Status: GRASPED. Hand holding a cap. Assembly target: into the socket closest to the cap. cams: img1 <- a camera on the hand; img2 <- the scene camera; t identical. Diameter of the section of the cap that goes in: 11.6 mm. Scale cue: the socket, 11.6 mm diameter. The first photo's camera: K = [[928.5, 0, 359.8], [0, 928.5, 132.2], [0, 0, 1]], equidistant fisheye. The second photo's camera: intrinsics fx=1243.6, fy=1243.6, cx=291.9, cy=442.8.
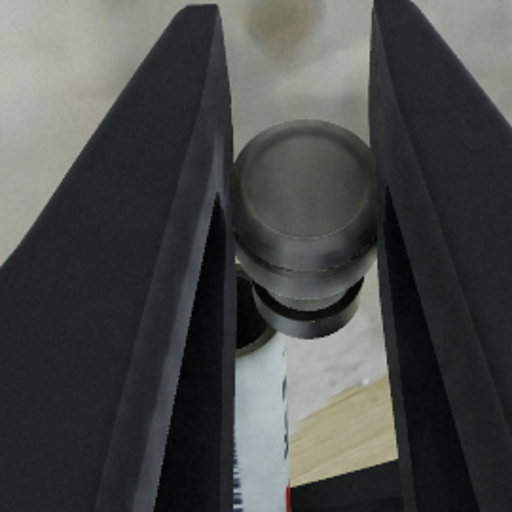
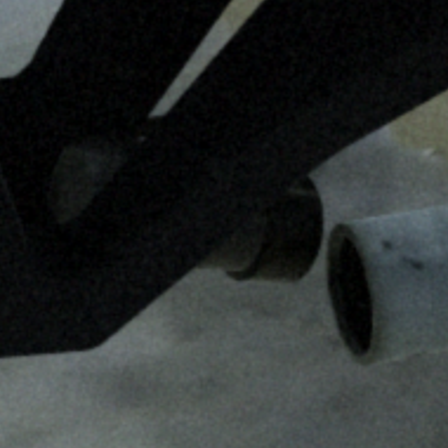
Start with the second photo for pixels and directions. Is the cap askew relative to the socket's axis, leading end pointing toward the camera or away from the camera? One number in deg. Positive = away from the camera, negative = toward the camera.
18
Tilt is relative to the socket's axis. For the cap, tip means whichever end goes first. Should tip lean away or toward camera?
toward
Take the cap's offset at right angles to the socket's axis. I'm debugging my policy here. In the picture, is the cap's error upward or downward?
Upward
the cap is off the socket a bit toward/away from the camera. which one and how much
away, 6.0 mm
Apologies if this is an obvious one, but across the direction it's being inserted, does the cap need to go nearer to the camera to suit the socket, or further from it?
nearer
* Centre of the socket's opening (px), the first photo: (217, 308)
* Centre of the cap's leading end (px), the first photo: (307, 288)
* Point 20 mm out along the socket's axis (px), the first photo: (204, 166)
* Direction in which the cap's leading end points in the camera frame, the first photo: [-0.04, 0.51, 0.86]
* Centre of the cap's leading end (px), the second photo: (293, 228)
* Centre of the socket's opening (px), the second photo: (349, 295)
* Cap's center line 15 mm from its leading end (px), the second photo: (163, 215)
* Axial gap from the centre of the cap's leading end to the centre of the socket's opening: 2.8 mm
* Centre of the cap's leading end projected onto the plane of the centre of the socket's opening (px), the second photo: (319, 223)
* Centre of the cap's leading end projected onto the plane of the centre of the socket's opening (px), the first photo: (307, 306)
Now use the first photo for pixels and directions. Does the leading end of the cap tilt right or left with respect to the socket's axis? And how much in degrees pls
Right, 2°
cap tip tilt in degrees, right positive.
2
